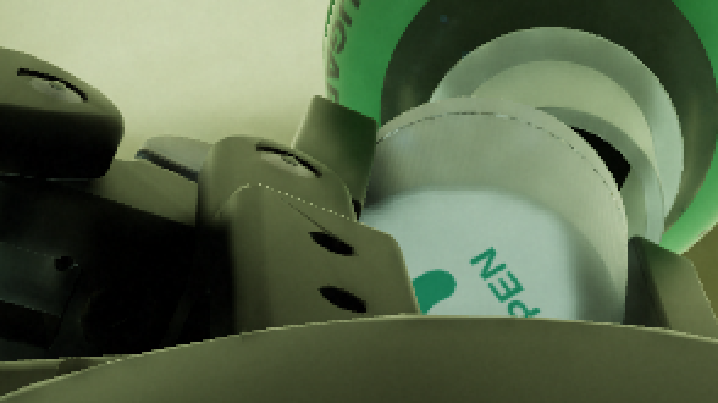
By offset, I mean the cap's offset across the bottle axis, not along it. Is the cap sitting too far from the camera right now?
No
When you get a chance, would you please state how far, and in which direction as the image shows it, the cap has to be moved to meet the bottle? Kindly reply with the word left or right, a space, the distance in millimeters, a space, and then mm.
right 8 mm
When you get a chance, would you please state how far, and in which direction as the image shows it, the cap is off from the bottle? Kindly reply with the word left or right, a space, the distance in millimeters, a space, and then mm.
left 8 mm
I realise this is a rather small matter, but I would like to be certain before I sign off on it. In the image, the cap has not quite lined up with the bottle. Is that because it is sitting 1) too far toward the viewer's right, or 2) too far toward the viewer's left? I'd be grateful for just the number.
2
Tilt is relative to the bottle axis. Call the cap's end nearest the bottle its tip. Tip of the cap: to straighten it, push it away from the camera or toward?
Away
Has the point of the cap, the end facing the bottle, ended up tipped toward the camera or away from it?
Toward the camera
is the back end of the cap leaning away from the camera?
yes
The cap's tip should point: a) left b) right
a
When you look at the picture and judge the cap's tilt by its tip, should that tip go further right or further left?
The tip should go further left.
